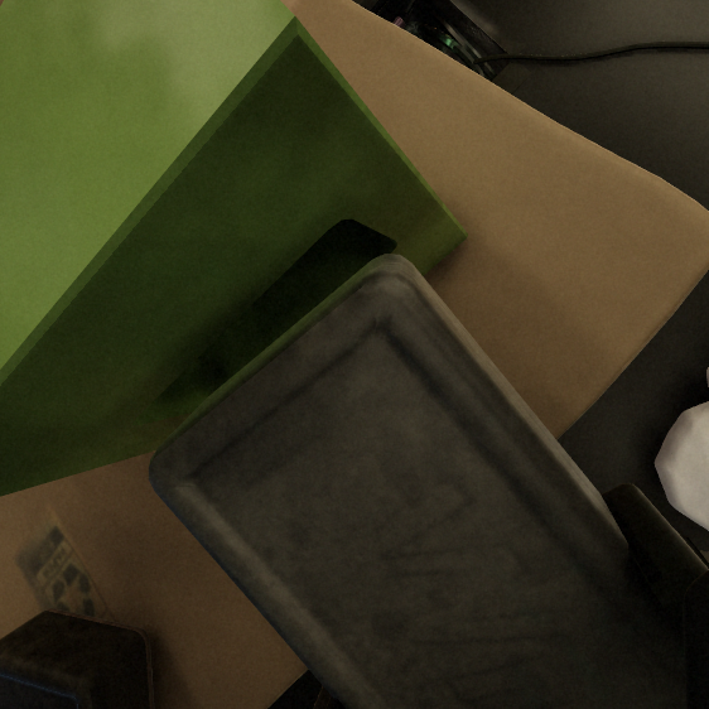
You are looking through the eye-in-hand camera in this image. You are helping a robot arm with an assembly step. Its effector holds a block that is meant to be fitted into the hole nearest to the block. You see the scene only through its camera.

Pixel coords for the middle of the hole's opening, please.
(271, 331)
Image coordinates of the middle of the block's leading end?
(271, 344)
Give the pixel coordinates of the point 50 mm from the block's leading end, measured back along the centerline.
(456, 565)
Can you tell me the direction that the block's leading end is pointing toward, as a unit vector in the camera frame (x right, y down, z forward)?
[-0.64, -0.77, -0.05]
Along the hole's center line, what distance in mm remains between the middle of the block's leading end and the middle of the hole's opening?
6 mm
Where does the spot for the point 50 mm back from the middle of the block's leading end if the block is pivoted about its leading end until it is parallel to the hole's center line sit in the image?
(472, 632)
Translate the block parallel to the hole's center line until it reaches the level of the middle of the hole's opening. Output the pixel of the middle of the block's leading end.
(253, 318)
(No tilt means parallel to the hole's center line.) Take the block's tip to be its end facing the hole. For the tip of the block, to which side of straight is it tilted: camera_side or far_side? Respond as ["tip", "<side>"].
["tip", "camera_side"]
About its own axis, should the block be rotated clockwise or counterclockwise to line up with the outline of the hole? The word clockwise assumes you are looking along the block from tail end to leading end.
counterclockwise
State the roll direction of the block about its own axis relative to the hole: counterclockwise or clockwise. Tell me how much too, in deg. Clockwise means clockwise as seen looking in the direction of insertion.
clockwise, 3.4 deg
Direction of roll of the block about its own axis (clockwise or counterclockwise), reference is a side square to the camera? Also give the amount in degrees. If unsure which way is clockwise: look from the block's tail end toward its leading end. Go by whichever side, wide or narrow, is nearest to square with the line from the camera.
counterclockwise, 20.7 deg
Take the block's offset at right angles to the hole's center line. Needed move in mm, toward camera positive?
-11 mm
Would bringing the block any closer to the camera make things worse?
Yes
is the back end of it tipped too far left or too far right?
right
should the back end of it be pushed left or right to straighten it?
left
